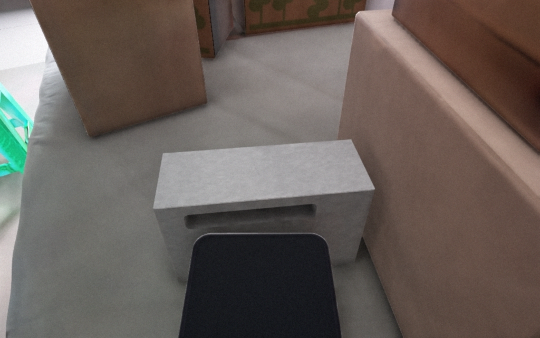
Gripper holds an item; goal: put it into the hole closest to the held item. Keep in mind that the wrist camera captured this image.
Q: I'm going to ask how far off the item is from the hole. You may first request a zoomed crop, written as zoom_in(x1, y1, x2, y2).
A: zoom_in(100, 48, 390, 338)
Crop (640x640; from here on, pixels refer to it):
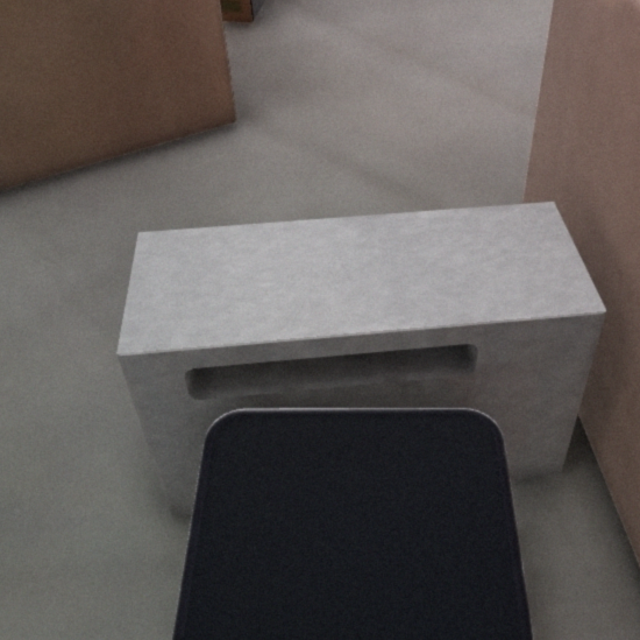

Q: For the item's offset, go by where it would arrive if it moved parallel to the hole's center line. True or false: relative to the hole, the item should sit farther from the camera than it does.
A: False

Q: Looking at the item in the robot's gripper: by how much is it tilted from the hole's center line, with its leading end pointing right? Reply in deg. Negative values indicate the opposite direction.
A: 6

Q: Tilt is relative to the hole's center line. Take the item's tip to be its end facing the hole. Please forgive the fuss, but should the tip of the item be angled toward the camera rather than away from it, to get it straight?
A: No

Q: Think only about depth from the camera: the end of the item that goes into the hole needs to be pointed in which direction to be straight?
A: Away from the camera

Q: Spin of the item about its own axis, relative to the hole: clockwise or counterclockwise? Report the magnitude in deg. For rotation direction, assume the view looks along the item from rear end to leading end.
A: Clockwise, 1°

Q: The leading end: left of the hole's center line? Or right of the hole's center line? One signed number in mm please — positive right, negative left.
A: 4

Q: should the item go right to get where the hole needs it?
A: no
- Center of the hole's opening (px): [334, 372]
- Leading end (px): [355, 415]
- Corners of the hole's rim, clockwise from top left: [182, 369], [479, 342], [474, 374], [190, 400]
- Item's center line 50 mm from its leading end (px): [353, 608]
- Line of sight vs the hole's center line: 49°
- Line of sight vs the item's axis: 57°
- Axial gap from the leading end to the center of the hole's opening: 12 mm
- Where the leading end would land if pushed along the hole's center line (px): [350, 380]
